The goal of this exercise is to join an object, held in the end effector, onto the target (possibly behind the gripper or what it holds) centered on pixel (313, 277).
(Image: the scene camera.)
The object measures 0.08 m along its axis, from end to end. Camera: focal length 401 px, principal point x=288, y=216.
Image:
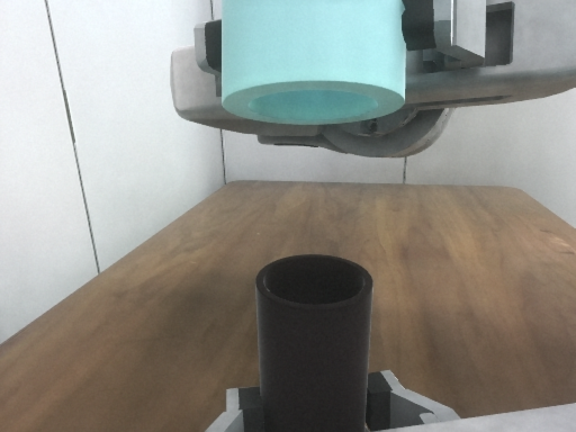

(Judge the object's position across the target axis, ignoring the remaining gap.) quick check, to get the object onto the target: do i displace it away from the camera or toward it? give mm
toward the camera, 10.9 mm
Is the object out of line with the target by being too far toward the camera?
No
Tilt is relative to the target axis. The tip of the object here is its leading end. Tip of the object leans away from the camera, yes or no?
No
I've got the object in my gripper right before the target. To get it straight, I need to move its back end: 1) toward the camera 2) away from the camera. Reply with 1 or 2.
1
